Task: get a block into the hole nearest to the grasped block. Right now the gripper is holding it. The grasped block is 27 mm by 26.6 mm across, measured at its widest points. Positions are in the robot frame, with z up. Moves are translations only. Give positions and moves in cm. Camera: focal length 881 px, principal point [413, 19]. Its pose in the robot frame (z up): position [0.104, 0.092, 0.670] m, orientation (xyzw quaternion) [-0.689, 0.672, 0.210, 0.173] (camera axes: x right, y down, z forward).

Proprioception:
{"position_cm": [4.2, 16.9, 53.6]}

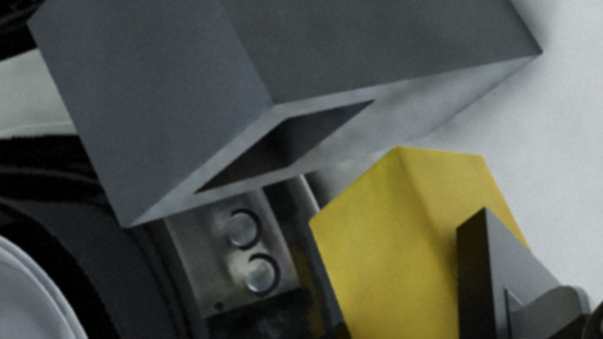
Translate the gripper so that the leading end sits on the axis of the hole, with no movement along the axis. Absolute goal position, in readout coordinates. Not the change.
[3.9, 17.3, 55.3]
